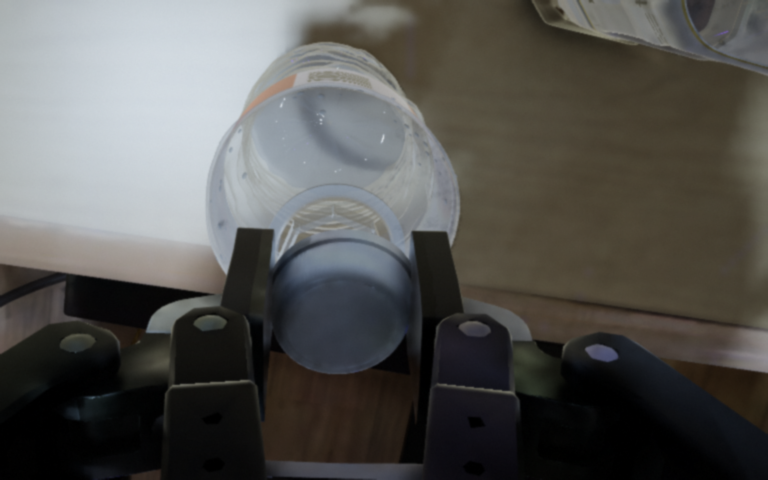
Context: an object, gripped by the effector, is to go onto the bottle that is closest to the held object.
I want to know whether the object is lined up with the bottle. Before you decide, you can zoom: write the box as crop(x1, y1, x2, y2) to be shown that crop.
crop(270, 140, 510, 380)
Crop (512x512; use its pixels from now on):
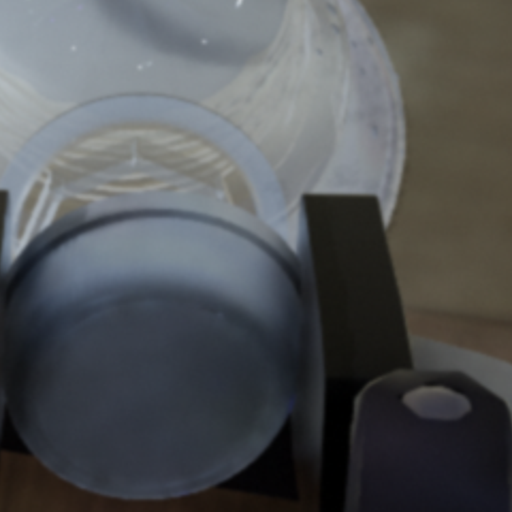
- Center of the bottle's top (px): (136,275)
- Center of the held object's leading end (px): (154,316)
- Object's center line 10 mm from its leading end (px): (154,381)
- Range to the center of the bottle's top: 19.1 cm
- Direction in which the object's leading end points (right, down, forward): [-0.04, -0.53, 0.84]
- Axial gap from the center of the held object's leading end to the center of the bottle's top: 11.8 mm
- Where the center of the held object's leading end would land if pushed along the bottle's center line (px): (151,276)
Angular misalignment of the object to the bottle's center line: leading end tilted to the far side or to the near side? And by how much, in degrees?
Near side, 15 degrees
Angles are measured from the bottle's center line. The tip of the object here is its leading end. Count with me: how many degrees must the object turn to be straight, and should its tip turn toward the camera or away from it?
15 degrees, away from the camera.
